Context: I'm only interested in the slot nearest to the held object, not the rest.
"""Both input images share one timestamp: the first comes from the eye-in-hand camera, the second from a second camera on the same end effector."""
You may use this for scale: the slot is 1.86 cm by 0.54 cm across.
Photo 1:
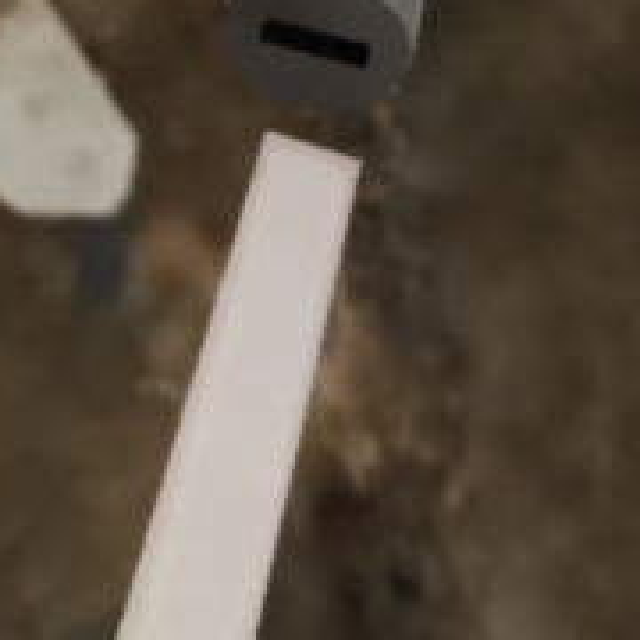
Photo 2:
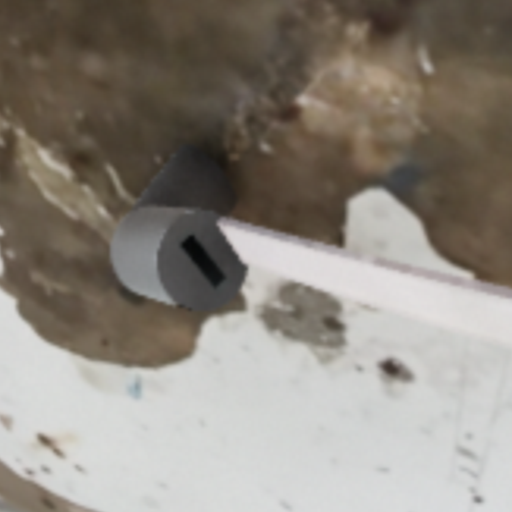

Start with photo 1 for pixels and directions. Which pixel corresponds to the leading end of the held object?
(311, 151)

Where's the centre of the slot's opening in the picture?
(314, 42)

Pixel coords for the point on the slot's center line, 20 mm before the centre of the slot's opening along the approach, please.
(293, 126)

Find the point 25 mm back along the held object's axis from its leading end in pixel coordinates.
(283, 261)

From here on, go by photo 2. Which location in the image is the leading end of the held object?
(233, 240)

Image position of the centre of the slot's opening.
(203, 261)

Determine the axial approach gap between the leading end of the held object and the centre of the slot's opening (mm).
17.1

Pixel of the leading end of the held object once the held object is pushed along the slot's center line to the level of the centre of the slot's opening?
(212, 237)

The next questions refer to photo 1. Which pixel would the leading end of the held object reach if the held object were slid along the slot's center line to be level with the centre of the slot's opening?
(328, 79)

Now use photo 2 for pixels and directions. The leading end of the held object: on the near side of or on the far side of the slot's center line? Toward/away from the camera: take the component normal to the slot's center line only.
Far side

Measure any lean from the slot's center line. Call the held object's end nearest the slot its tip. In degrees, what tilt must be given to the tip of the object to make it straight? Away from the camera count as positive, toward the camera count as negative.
-2°

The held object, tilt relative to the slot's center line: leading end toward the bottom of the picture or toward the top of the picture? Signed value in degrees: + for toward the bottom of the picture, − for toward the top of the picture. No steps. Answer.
-4

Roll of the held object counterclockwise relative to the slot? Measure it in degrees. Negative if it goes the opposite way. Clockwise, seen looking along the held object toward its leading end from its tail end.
-4

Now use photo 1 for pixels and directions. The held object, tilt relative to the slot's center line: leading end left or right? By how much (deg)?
1 deg right

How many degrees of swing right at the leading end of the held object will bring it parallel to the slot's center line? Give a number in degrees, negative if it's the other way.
-1

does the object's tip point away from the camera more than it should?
yes

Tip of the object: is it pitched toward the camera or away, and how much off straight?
Away, 4°
